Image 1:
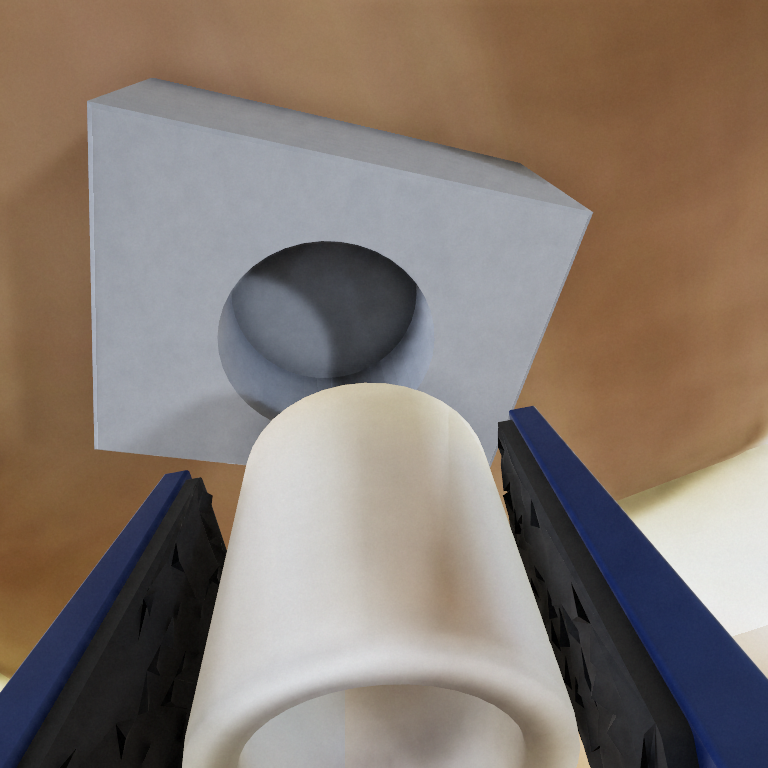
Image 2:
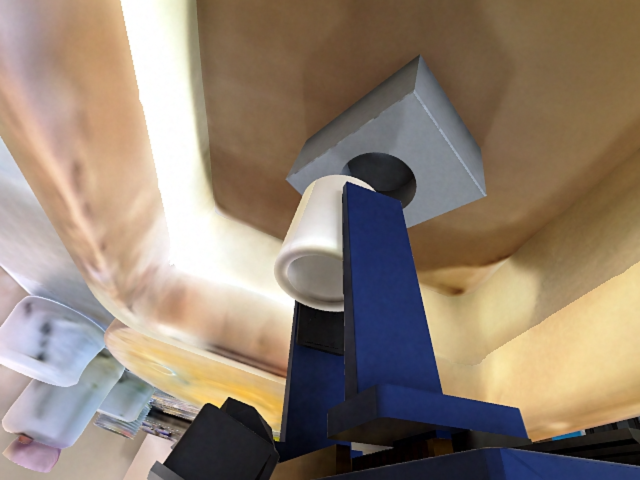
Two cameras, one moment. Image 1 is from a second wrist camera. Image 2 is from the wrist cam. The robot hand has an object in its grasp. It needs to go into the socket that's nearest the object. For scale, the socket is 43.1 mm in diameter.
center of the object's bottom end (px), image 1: (367, 483)
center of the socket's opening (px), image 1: (328, 346)
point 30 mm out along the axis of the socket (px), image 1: (333, 435)
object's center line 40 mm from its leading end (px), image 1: (380, 706)
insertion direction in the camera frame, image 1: [-0.11, -0.52, 0.85]
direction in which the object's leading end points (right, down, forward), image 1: [-0.06, -0.51, 0.86]
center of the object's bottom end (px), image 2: (342, 208)
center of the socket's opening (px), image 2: (376, 186)
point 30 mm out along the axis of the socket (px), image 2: (368, 222)
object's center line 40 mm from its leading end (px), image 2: (326, 267)
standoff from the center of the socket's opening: 26.5 mm
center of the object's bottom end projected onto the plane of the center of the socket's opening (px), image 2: (351, 178)
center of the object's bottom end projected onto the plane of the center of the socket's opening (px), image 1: (357, 401)
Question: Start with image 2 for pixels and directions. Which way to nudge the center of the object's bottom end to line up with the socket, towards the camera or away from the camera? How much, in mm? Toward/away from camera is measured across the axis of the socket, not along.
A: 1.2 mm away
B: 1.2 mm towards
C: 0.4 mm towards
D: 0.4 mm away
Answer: A
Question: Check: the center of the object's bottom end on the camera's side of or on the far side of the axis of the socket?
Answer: camera's side
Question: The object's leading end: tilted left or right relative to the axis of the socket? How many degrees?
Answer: left, 2°
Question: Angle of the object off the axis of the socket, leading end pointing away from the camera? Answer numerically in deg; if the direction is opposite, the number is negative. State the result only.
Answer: +2
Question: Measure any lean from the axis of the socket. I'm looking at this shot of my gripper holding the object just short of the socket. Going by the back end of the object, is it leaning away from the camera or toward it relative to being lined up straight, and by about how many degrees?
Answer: Toward the camera, 2°
